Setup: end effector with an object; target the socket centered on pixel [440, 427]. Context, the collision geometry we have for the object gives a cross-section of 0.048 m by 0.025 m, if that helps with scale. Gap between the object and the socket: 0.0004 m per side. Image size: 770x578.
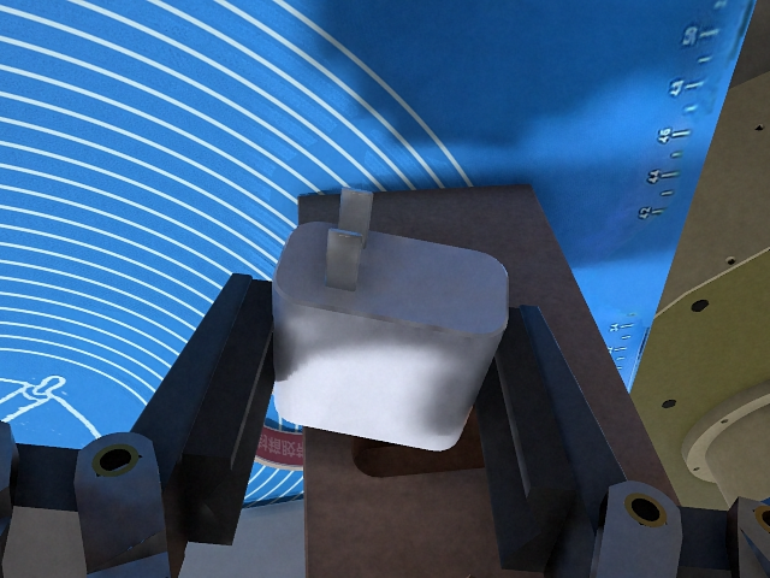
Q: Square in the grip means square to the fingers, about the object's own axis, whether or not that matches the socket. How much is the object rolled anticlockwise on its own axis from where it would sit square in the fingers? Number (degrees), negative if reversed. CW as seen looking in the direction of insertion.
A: -5
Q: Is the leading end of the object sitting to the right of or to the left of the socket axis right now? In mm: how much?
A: Left, 18.8 mm
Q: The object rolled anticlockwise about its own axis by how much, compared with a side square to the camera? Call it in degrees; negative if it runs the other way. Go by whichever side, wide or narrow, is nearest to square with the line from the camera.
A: 0
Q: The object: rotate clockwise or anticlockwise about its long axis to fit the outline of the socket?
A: Anticlockwise
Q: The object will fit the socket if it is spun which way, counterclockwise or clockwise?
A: counterclockwise
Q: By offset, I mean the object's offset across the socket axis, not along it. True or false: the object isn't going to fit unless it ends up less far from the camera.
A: True
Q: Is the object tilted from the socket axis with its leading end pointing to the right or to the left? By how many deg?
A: Left, 6 deg
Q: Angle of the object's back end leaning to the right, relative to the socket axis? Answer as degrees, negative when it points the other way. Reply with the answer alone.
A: +6
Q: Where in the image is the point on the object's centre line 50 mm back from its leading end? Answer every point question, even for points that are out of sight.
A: (397, 257)
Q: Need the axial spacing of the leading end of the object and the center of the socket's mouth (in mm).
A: 11.0 mm
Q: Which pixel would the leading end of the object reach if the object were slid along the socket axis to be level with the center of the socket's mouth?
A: (371, 418)
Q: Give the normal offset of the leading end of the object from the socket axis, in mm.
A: 18.8 mm
